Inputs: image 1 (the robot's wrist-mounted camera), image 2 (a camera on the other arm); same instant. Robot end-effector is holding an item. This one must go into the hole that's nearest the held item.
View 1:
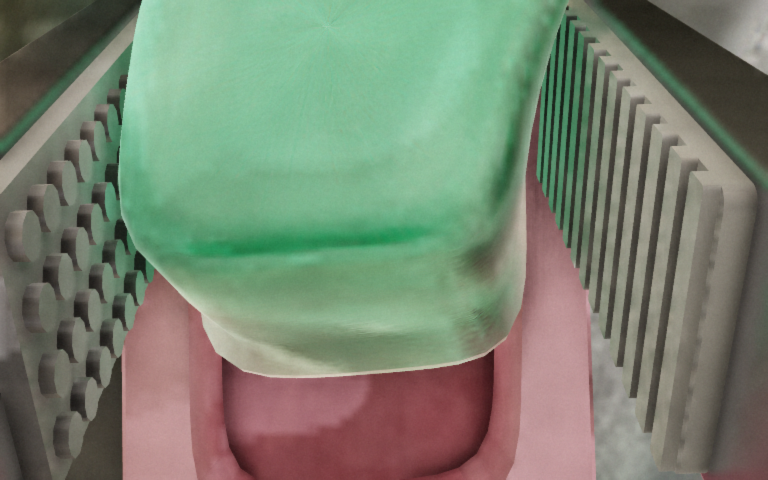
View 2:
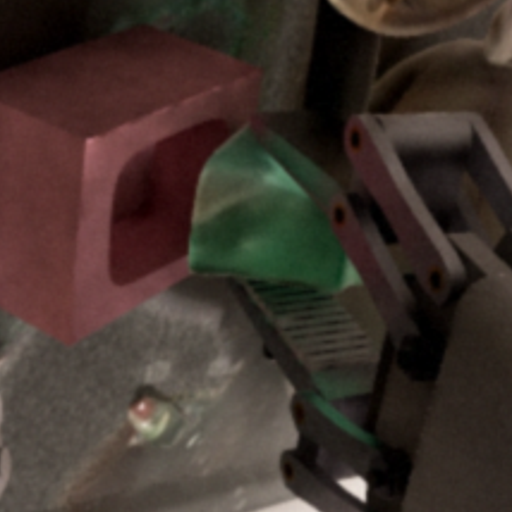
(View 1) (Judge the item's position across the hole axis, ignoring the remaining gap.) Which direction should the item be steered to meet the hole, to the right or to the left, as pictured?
It should be steered to the left.
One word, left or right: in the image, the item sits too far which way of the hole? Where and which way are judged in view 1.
right
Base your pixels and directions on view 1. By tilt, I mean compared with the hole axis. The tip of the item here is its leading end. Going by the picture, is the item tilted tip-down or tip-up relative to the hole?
tip-down
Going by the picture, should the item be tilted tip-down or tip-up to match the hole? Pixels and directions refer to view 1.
tip-up
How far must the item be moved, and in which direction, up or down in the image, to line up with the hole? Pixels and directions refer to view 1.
18 mm down
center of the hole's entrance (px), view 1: (357, 332)
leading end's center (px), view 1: (364, 190)
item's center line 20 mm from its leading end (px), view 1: (361, 127)
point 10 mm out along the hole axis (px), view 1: (356, 336)
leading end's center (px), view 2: (225, 195)
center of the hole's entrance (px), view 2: (169, 202)
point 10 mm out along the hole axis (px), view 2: (197, 215)
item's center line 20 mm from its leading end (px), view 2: (290, 215)
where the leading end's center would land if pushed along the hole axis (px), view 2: (208, 187)
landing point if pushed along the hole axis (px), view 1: (364, 195)
